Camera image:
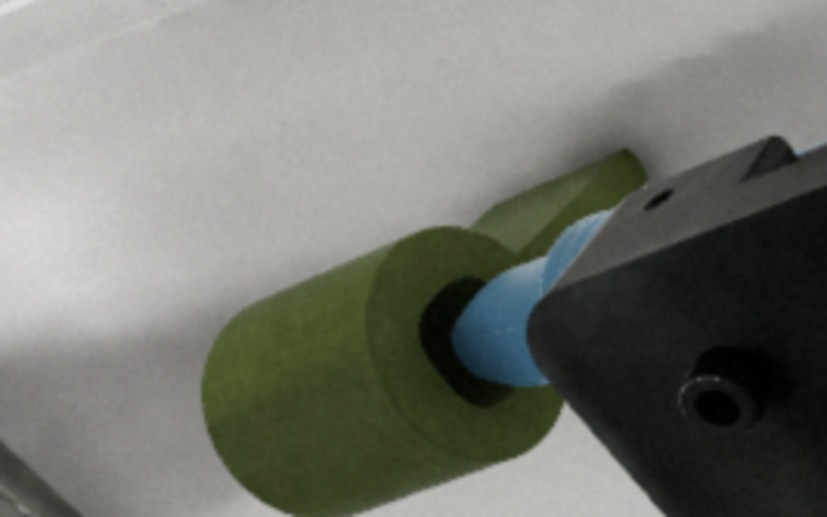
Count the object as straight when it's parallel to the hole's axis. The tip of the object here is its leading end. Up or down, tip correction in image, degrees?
Down 5°

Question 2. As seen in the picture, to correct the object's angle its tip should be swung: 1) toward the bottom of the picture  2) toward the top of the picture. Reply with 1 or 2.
1

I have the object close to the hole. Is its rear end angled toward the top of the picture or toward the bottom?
Bottom

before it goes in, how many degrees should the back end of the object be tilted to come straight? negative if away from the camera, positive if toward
-12°
